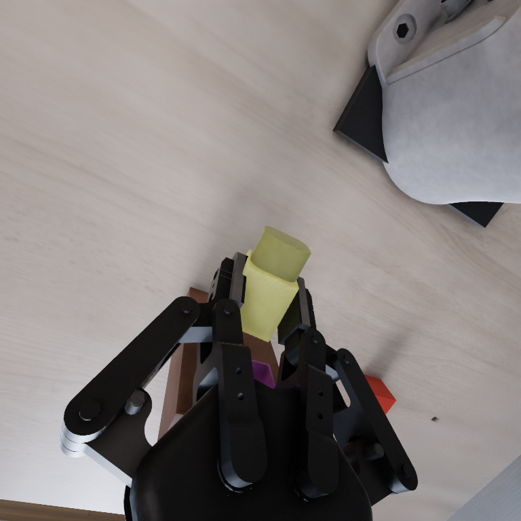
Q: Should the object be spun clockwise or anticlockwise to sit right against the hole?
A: anticlockwise
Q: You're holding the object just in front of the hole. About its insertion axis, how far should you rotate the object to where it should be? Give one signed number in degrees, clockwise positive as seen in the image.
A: -11°
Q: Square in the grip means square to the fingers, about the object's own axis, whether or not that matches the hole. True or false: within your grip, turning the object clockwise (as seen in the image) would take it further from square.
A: True
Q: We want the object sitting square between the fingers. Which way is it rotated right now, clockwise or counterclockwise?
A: Right now it's rotated clockwise, by 10°.
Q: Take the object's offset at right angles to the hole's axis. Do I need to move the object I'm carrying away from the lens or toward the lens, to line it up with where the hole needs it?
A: I need to move it toward the lens.
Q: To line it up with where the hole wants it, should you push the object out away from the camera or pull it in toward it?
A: Pull in
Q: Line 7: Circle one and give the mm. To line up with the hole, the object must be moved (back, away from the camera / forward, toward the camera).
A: Forward, toward the camera, 3.2 mm
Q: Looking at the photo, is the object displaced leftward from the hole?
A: Yes
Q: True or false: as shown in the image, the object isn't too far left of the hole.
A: False
